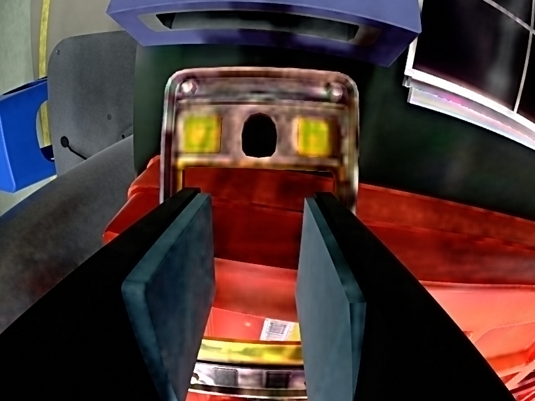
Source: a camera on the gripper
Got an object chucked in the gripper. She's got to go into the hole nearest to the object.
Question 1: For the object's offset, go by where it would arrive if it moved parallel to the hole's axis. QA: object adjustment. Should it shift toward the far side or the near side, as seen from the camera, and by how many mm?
Near side, 3 mm
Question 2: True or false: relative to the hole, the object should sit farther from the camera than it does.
False
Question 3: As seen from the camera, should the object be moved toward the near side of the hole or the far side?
near
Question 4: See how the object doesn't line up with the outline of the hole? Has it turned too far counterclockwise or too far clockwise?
clockwise
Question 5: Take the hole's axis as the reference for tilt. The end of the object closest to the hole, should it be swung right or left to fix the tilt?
It should be swung right.
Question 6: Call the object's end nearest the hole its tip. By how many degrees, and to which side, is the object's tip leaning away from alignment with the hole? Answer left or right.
6 degrees, left
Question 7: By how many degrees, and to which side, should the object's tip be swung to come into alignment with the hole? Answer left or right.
6 degrees, right
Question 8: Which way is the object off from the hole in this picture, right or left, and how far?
Right, 4 mm
